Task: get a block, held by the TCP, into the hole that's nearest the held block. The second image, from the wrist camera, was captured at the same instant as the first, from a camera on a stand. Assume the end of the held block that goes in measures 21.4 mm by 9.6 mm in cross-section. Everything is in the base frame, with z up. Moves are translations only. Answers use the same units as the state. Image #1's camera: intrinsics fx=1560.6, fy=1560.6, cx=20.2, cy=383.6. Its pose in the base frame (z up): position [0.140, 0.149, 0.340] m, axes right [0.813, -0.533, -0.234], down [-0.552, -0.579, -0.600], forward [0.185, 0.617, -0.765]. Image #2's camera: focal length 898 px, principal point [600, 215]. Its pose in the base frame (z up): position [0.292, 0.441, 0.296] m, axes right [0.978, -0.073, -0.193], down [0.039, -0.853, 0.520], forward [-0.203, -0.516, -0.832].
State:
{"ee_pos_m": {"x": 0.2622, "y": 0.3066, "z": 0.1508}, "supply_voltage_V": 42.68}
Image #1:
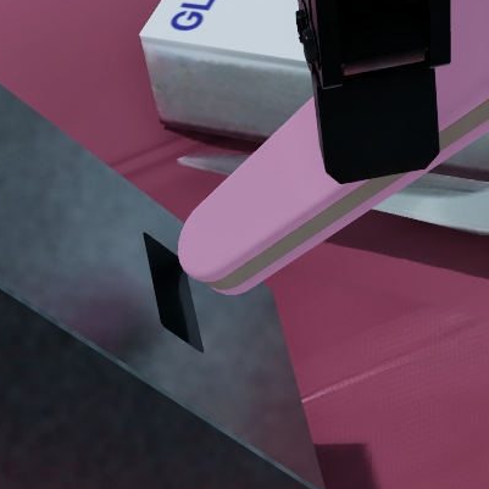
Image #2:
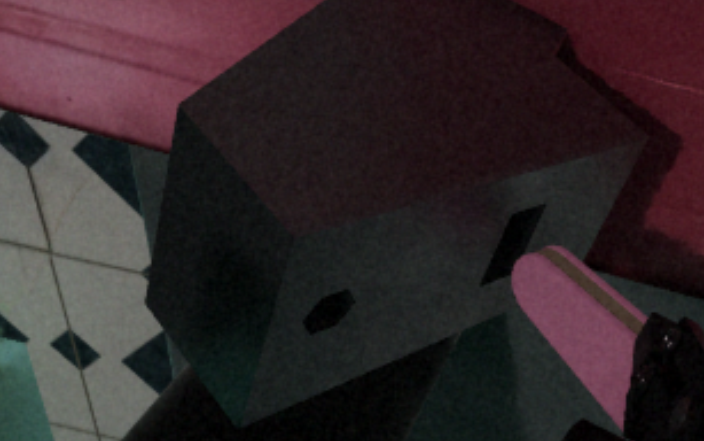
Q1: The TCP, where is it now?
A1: {"x": 0.2622, "y": 0.3066, "z": 0.1508}
